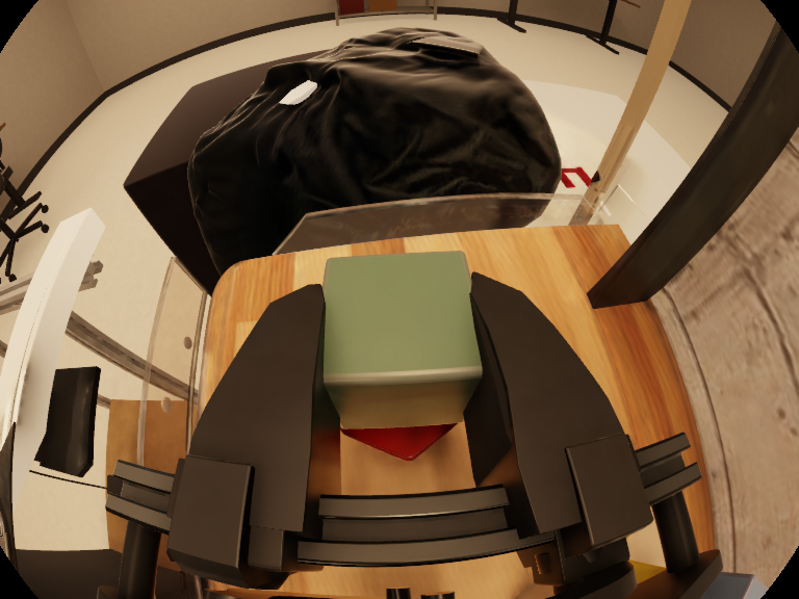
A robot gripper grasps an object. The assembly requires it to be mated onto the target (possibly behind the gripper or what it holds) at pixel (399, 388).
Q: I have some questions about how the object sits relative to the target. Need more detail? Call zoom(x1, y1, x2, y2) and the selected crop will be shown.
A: zoom(290, 270, 550, 530)
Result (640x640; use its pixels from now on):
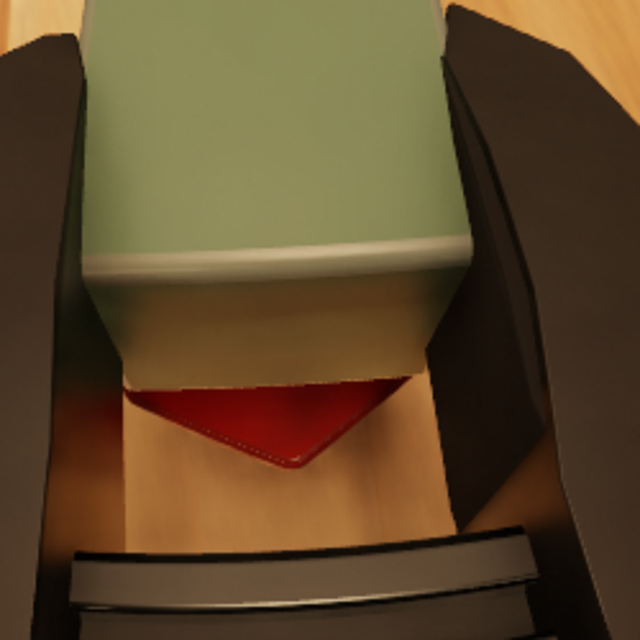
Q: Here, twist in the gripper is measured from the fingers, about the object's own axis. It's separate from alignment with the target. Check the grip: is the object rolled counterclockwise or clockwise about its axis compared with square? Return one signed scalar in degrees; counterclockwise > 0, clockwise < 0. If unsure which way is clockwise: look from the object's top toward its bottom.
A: 0
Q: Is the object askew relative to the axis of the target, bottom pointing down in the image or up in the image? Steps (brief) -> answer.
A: Bottom at x=270, y=253
20 mm back along its center line: x=263, y=148
If it were straight, that would be at x=266, y=179
The difference has a component of 32.2 px up in the image
At about 11.38 px/mm, that's 32.2 / 11.38 = 2.8 mm
Its top leans asin(2.8 / 20) = 8° that way, so its bottom points down in the image
=> down
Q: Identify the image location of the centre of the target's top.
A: x=267, y=290
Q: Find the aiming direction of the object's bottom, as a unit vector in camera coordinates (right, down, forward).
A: [0.03, 0.62, 0.78]
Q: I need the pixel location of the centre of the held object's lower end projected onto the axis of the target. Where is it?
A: x=264, y=257
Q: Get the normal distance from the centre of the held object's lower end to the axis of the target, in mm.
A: 0.7
